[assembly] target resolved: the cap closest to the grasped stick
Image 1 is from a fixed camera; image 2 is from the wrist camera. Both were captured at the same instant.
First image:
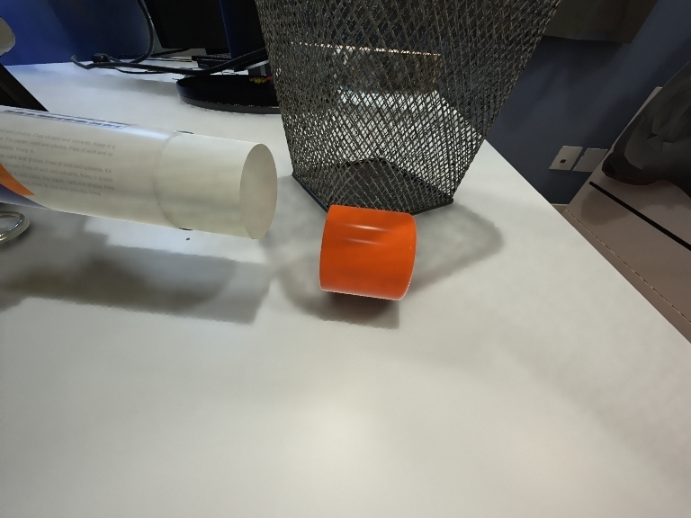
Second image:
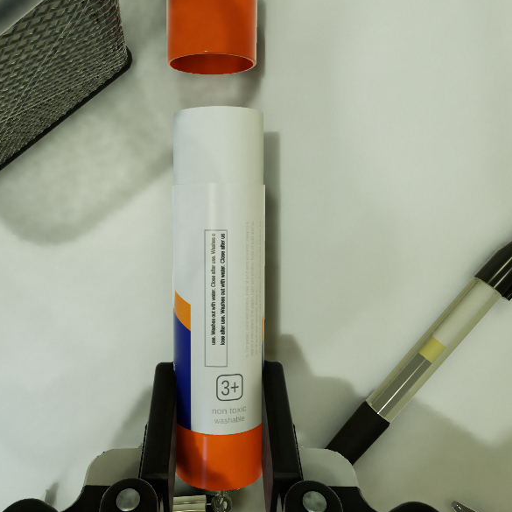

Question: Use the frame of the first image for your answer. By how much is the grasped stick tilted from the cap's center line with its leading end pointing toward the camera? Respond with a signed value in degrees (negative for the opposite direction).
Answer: -2

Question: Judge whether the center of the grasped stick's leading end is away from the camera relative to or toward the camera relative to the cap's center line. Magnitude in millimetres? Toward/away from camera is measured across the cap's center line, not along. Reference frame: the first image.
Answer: 11.9 mm toward

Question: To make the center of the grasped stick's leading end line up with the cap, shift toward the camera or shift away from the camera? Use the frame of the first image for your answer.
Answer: Away

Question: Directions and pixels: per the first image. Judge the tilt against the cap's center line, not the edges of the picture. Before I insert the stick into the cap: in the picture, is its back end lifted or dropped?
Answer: Lifted

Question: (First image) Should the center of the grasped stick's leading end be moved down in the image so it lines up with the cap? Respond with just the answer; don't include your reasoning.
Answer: Yes

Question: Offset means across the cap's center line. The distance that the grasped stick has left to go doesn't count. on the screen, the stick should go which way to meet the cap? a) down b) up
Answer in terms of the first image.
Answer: a
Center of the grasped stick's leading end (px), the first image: x=261, y=193
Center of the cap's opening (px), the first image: x=327, y=247
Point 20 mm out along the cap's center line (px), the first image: x=267, y=240
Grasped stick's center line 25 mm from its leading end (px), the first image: x=172, y=180
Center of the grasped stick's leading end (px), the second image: x=218, y=115
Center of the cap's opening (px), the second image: x=211, y=64
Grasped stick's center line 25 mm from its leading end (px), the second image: x=218, y=206
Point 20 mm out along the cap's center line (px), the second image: x=211, y=130
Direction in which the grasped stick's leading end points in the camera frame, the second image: [0.00, -1.00, -0.05]
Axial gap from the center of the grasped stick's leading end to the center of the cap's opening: 17.8 mm
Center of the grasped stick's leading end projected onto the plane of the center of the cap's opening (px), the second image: x=219, y=48
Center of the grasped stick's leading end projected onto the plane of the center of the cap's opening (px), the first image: x=326, y=201

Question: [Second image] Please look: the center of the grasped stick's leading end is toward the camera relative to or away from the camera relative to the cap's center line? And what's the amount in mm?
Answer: 17.7 mm toward
